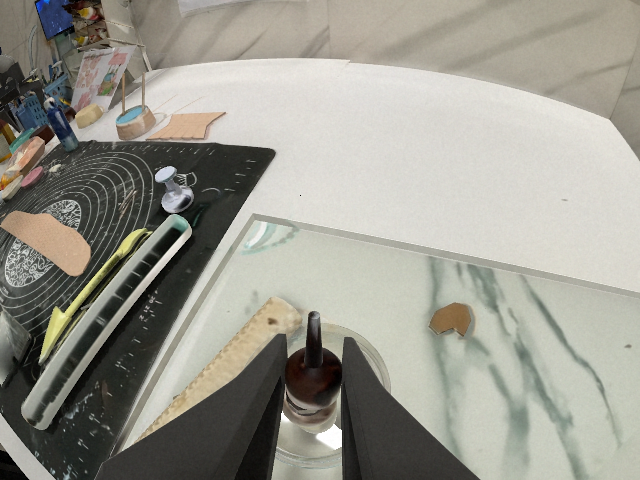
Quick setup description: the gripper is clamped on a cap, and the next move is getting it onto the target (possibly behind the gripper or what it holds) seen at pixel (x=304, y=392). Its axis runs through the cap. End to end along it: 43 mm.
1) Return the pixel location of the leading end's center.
(313, 388)
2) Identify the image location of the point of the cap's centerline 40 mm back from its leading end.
(313, 320)
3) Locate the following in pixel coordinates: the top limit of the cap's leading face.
(313, 366)
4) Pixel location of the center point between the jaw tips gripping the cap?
(314, 347)
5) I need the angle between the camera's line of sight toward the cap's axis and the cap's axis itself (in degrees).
29°
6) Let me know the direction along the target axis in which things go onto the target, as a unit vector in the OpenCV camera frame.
[0.06, 0.63, 0.77]
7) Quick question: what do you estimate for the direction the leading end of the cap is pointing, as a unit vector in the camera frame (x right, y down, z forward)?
[-0.02, 0.83, 0.55]
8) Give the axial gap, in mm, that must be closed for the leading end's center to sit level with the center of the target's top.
Hard to tell when looking along the axis: probably 4 to 18 mm. A look from the side would settle it.
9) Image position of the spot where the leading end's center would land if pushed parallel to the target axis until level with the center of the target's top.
(314, 391)
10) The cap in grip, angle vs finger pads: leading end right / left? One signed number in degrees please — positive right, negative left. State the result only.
0
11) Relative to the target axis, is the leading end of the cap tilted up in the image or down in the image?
down
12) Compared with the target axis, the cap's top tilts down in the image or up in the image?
up
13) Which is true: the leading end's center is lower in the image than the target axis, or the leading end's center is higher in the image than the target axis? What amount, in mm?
higher, 0.3 mm
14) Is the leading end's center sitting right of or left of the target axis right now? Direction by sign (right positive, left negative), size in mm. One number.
4.1
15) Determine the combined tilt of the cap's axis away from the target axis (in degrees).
18°
